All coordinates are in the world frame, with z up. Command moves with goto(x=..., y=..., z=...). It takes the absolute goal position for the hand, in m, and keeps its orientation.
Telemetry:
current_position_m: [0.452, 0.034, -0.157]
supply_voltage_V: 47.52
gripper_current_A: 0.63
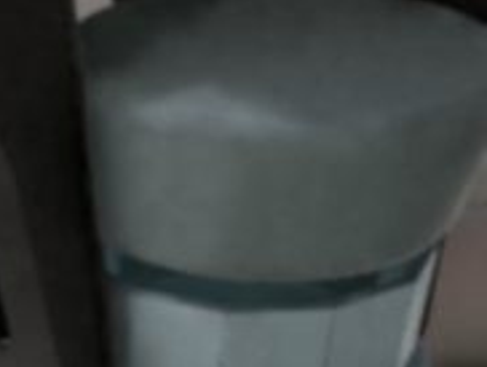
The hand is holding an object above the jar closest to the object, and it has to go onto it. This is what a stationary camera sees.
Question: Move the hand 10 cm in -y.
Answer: goto(x=0.452, y=-0.066, z=-0.157)
